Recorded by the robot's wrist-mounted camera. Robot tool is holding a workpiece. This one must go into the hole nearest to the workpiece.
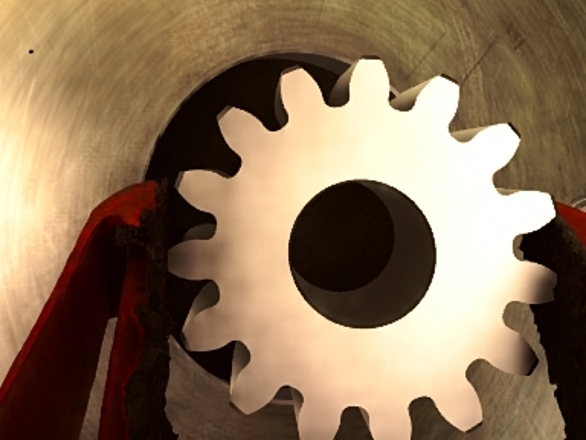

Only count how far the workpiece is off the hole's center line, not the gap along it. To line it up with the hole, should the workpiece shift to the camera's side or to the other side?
the other side
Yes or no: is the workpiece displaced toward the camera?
Yes
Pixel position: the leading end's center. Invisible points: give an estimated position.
(337, 234)
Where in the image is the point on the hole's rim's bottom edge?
(286, 402)
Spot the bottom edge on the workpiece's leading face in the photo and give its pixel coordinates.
(321, 396)
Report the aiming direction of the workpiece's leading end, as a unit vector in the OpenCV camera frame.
[0.05, 0.11, 0.99]
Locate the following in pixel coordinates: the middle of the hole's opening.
(305, 222)
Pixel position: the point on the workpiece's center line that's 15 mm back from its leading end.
(350, 244)
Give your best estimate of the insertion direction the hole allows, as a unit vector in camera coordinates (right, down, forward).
[-0.34, 0.11, 0.93]
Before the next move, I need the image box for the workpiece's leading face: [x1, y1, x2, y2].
[182, 80, 496, 397]
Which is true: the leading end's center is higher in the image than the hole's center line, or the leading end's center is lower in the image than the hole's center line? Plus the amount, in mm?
1.1 mm lower
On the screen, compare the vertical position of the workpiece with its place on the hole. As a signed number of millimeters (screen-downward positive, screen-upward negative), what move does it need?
-1.1 mm
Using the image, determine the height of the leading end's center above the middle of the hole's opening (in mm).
11.6
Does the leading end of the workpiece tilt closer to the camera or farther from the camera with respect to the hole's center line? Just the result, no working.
Farther
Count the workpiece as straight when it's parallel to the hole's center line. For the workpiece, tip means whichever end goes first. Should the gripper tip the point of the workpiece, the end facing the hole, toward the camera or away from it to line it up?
Toward the camera
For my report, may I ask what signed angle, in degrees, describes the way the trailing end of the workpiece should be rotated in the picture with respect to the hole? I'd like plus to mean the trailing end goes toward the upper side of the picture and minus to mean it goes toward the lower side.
+3°
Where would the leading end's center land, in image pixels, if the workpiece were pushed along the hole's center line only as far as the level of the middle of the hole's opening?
(299, 229)
